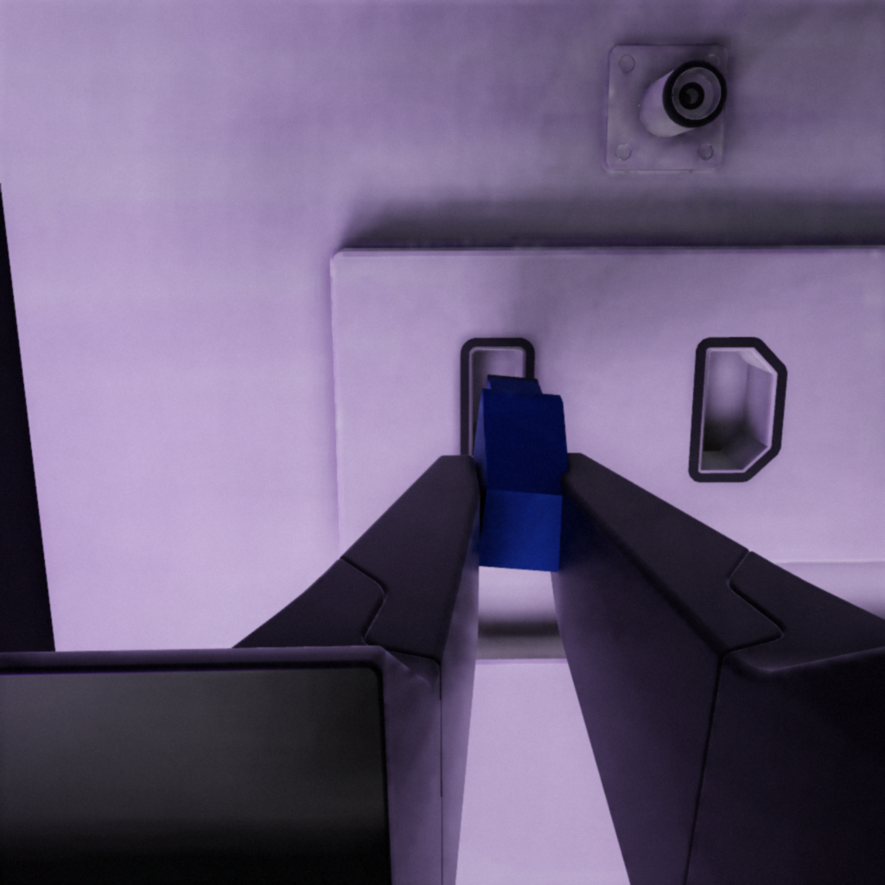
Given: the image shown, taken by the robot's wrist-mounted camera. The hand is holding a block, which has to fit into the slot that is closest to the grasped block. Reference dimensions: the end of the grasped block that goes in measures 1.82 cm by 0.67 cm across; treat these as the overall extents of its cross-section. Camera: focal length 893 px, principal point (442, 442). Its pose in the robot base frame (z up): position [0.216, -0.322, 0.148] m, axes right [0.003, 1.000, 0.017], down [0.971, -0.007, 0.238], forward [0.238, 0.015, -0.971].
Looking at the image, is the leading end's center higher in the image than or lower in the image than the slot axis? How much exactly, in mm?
Lower, 0.4 mm
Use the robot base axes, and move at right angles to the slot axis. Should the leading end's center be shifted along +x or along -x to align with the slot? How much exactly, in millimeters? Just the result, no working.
-x, 0.4 mm
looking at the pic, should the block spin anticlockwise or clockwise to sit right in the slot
anticlockwise
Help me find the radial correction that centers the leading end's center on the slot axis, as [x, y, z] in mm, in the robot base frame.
[-0.4, 0.3, 0.0]
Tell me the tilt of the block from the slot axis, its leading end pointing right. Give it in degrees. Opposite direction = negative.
0
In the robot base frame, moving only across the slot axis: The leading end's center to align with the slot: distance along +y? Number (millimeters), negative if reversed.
0.3
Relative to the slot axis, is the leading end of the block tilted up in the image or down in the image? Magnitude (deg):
Up, 10°
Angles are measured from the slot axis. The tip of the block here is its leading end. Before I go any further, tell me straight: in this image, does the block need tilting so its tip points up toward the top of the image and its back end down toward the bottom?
No
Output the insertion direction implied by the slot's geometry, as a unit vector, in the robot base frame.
[0.00, 0.00, -1.00]
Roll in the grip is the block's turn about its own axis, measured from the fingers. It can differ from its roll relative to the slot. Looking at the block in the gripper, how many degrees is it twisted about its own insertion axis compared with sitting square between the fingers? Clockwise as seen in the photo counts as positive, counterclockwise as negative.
6°
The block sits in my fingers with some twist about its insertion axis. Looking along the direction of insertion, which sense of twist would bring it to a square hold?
Counterclockwise
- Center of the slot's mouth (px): (496, 413)
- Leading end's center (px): (503, 439)
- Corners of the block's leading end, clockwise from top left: (487, 374), (537, 378), (519, 501), (471, 497)
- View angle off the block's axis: 24°
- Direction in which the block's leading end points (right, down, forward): [-0.02, -0.40, 0.92]
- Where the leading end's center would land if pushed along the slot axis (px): (495, 416)
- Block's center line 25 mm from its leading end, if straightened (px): (522, 493)
